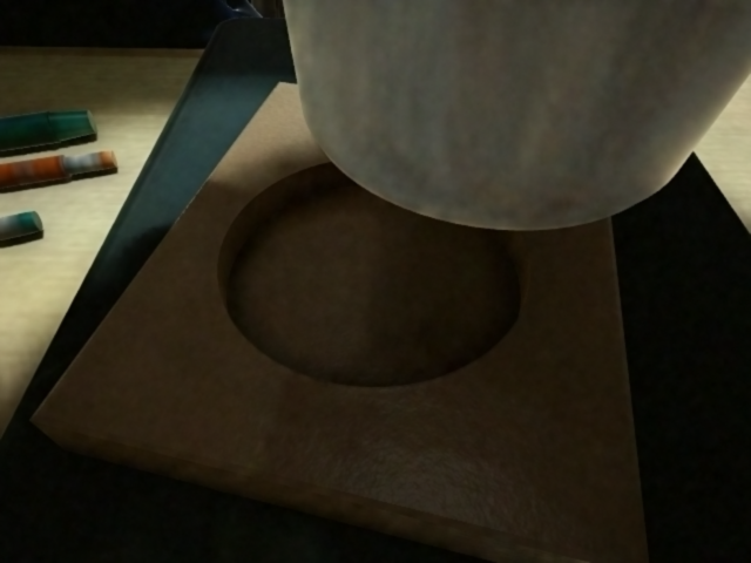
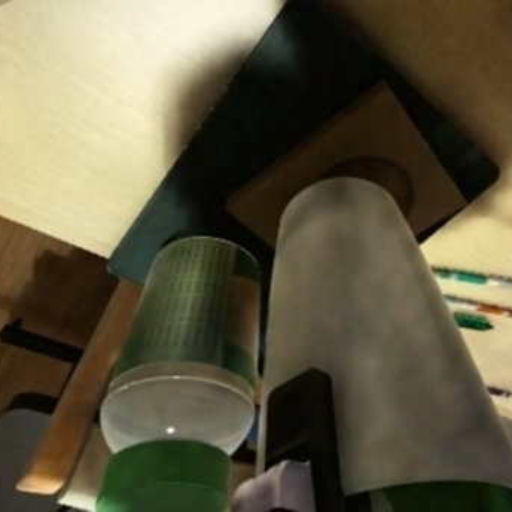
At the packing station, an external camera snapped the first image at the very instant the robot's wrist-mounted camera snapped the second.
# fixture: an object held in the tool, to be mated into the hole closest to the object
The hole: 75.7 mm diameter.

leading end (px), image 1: (484, 113)
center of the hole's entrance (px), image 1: (374, 249)
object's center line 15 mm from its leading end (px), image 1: (501, 37)
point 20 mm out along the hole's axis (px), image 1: (374, 184)
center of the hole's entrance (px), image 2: (362, 203)
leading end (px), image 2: (340, 225)
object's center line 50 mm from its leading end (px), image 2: (351, 286)
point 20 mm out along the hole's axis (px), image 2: (367, 221)
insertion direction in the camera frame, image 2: [-0.11, -0.61, 0.79]
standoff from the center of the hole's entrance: 34 mm
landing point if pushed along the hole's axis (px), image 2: (333, 193)
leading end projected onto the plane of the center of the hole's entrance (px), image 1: (460, 236)
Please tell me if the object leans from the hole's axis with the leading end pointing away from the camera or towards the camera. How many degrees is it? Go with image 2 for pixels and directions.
away, 1°
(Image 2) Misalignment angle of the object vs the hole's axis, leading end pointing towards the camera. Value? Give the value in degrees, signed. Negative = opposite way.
-1
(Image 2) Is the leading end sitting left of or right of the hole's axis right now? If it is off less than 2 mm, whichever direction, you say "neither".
left
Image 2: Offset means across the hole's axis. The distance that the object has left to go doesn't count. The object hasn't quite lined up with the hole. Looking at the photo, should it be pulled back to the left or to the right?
It should be pulled back to the right.
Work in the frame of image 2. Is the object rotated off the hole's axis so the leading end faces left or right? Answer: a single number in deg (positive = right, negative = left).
0
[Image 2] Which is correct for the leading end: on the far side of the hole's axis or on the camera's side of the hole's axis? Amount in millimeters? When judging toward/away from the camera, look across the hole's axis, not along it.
camera's side, 14 mm
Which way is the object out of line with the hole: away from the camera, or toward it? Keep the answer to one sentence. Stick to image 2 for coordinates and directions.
It is out of line toward the camera.
